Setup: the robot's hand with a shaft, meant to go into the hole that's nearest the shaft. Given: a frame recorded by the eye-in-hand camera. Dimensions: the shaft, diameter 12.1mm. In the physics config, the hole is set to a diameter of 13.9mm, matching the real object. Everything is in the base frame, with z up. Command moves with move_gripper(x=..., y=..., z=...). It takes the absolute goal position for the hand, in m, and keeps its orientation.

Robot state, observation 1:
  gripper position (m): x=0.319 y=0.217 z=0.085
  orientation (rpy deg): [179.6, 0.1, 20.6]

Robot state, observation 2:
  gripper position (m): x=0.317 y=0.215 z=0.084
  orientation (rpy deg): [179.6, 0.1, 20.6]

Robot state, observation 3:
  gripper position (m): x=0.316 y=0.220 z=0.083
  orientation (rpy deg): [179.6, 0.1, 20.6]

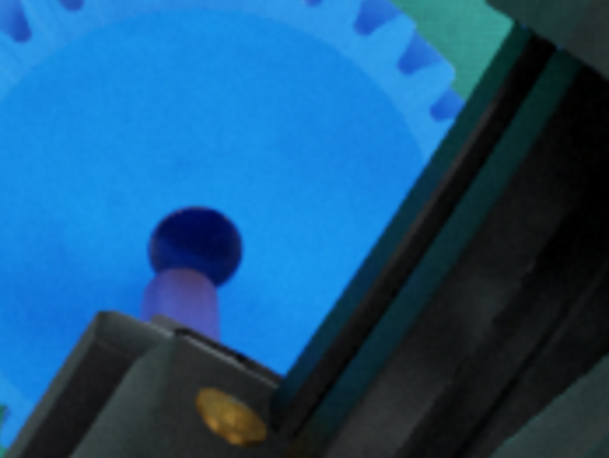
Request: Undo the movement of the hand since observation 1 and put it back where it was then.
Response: move_gripper(x=0.319, y=0.217, z=0.085)

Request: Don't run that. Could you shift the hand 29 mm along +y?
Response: move_gripper(x=0.316, y=0.249, z=0.083)
